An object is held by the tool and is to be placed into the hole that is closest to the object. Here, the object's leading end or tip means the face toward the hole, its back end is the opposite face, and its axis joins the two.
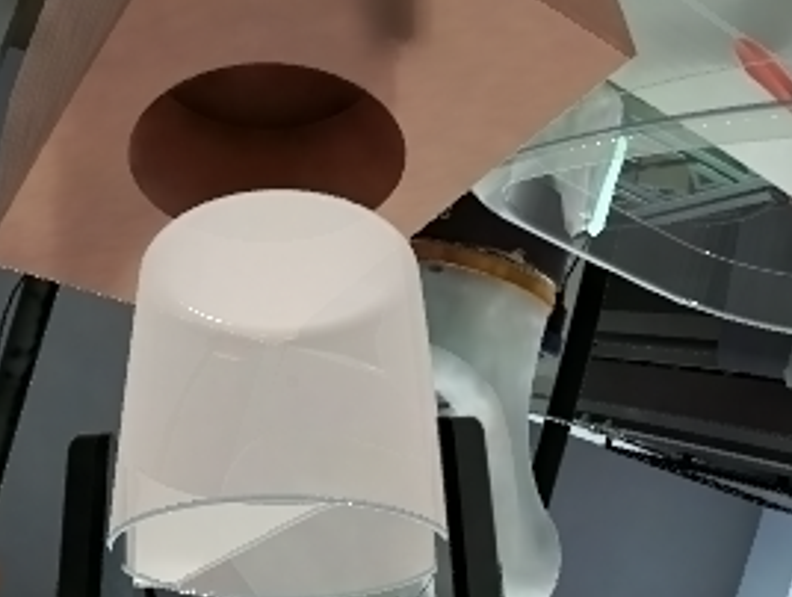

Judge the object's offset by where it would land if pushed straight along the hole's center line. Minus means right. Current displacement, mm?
-2.0 mm
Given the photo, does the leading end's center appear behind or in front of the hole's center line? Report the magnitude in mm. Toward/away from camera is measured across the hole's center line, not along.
Behind, 3.0 mm
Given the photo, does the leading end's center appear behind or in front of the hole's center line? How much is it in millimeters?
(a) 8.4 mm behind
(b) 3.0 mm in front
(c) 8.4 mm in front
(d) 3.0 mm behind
d
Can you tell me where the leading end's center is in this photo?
(279, 267)
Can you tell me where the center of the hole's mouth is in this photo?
(267, 162)
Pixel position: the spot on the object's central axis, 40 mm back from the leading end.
(280, 504)
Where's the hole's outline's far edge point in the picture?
(267, 242)
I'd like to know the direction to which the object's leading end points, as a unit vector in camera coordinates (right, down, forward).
[0.02, -0.90, 0.43]
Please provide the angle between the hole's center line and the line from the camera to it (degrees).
50°
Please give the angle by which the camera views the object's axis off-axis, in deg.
56°
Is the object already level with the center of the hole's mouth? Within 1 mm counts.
No
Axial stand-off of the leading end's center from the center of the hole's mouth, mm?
19.5 mm
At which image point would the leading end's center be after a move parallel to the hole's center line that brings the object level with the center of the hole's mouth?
(278, 173)
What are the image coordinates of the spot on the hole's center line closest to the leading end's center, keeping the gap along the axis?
(266, 256)
